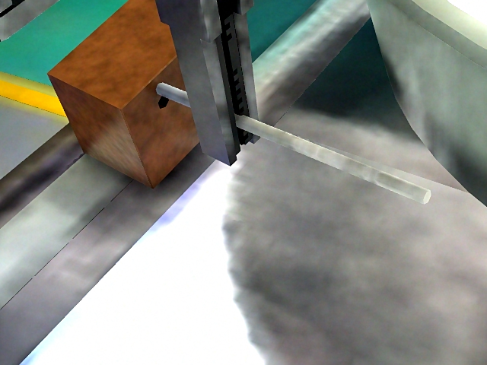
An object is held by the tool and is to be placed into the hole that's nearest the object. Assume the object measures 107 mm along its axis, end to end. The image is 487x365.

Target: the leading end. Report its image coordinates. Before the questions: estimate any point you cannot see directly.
[160, 88]
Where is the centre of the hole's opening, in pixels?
[163, 101]
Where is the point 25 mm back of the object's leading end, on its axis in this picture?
[213, 110]
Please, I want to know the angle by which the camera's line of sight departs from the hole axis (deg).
53
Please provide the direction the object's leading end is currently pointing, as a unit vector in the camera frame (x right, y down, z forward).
[-0.76, -0.34, 0.56]
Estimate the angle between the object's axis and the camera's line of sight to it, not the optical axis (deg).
50
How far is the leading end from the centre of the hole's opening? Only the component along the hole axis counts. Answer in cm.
0.03 cm
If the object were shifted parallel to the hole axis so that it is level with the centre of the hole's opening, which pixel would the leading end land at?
[159, 88]
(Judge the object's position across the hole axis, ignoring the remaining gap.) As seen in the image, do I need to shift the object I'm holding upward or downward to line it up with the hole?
downward
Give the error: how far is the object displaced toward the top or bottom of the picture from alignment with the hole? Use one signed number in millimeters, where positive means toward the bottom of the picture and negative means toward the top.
-3.7 mm
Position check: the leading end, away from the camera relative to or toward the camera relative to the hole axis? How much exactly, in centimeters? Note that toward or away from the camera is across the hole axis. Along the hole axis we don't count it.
0.52 cm toward
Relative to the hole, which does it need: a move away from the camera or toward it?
away
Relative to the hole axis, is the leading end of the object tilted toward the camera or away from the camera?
away
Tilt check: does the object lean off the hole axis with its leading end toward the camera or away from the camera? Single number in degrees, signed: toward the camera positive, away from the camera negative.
-2
